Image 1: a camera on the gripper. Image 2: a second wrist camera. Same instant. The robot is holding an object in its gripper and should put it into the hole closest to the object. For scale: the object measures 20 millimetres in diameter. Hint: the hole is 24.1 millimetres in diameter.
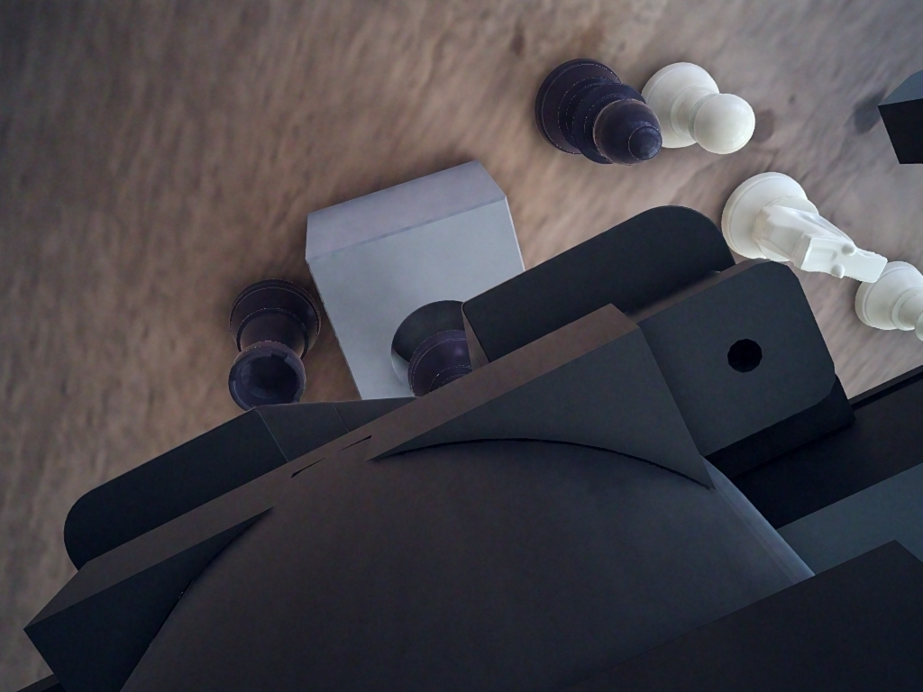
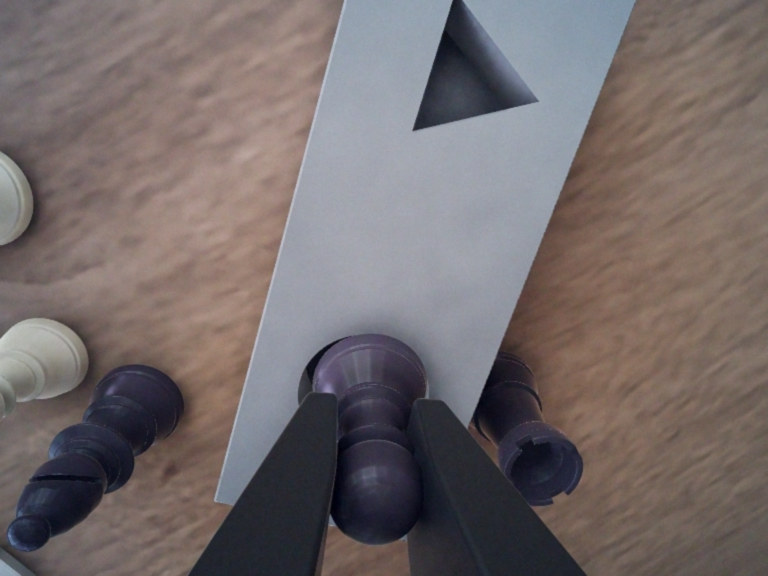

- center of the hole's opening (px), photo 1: (445, 351)
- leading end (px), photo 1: (453, 372)
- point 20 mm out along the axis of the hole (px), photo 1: (459, 394)
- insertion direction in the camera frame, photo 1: [-0.16, -0.43, 0.89]
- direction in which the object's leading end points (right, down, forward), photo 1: [-0.13, -0.37, 0.92]
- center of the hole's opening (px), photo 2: (364, 396)
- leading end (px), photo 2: (370, 384)
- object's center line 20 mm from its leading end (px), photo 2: (374, 460)
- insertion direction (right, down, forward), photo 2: [-0.07, -0.26, 0.96]
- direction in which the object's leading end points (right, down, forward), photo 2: [-0.05, -0.32, 0.94]
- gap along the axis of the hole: 3.1 mm
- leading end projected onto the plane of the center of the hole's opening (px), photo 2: (369, 377)
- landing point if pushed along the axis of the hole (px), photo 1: (451, 366)

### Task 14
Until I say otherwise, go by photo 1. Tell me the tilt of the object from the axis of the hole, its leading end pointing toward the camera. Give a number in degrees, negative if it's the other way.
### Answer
-3.7

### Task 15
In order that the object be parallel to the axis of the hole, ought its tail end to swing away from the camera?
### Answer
yes

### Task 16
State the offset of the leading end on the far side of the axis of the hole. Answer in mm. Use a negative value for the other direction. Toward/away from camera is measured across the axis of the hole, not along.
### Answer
+4.0
